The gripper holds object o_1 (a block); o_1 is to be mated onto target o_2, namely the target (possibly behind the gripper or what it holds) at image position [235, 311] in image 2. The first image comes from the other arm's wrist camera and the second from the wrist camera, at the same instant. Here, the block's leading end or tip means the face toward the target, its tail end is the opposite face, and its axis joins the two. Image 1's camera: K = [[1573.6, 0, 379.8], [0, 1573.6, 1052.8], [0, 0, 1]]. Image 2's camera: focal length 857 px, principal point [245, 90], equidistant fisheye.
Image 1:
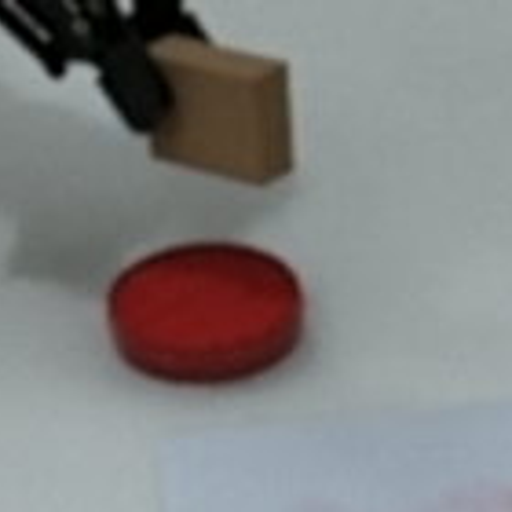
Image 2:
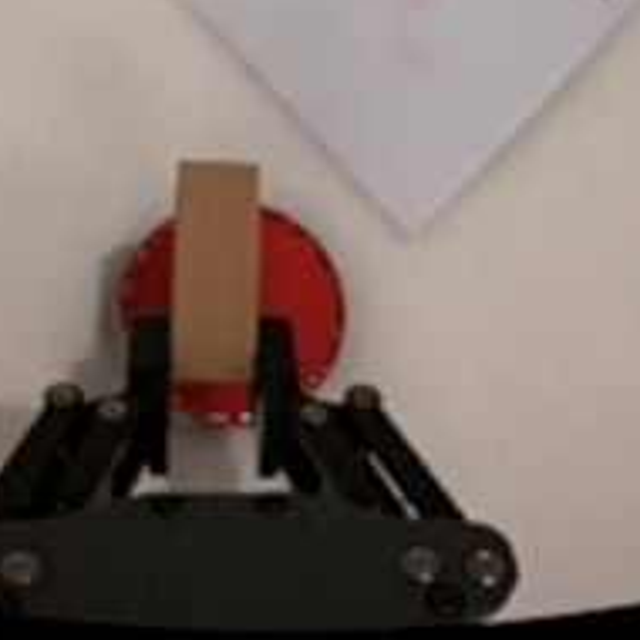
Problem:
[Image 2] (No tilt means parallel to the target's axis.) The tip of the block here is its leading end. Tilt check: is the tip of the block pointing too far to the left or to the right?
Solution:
right

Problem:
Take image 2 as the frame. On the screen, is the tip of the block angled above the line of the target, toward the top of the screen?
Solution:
Yes

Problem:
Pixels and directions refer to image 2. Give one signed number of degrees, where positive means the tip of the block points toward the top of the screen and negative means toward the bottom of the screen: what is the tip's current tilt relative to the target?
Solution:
4

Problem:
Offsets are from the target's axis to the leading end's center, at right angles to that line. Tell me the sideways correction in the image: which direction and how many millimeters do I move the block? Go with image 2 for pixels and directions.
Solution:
Right, 12 mm

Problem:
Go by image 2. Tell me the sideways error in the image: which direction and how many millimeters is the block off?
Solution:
Left, 12 mm

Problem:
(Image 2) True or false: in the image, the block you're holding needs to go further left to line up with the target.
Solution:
False

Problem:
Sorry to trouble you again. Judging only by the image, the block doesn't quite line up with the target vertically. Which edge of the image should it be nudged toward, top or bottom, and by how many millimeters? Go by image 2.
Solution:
Bottom, 3 mm

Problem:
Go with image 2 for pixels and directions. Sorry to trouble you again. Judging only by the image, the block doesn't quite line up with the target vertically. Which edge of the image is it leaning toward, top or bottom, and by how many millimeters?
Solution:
Top, 3 mm
